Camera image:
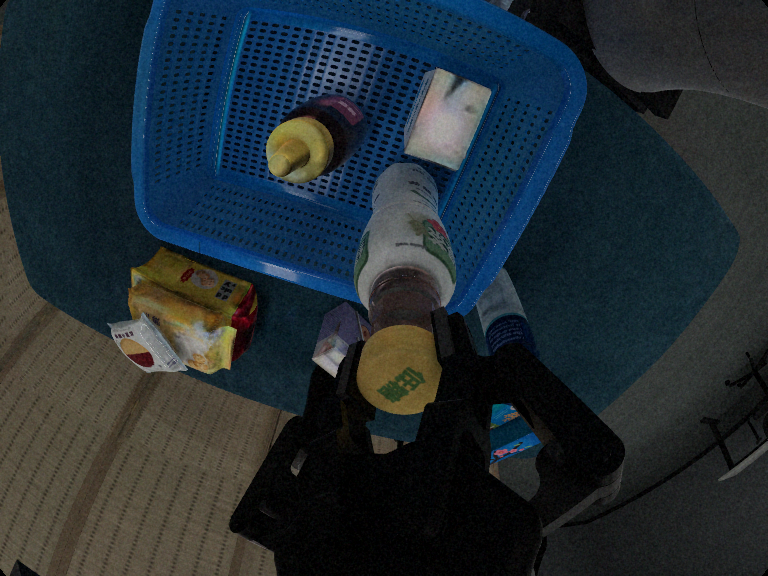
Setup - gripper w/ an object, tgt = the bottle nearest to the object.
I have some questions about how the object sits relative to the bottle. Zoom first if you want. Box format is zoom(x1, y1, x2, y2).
zoom(340, 280, 480, 420)
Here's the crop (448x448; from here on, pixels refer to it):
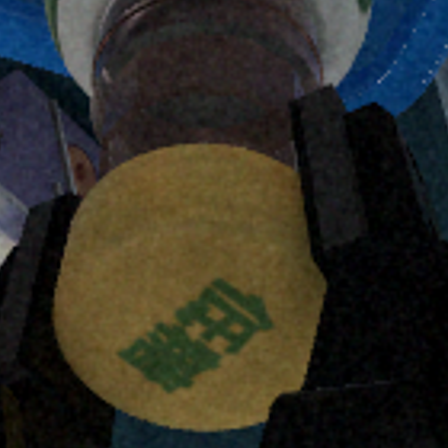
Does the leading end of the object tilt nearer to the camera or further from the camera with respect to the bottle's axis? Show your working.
If it were straight, the object would be seen about 49° from end-on
It's seen about 38° from end-on
Its rear end leans 49 - 38 = 11° nearer to the camera, so its leading end points further from the camera
Answer: further
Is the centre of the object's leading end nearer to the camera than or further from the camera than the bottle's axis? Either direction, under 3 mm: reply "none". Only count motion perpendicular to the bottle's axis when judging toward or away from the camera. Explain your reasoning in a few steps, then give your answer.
Leading end at [205, 259], bottle at [206, 169]
Gap along the axis ≈ 18.4 mm
Pushed straight on, it lands at [207, 172]
Its miss has a component of 2.6 px further from the camera
Scale that way ≈ 4.54 px/mm
Offset = 2.6 / 4.54 = 0.6 mm
Answer: none
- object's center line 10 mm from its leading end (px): [202, 303]
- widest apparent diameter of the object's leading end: 276 px
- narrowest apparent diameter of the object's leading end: 215 px
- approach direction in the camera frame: [0.06, -0.59, 0.81]
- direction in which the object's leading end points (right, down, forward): [0.10, -0.43, 0.90]
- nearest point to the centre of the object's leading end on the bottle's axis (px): [204, 256]
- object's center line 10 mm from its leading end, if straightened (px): [204, 312]
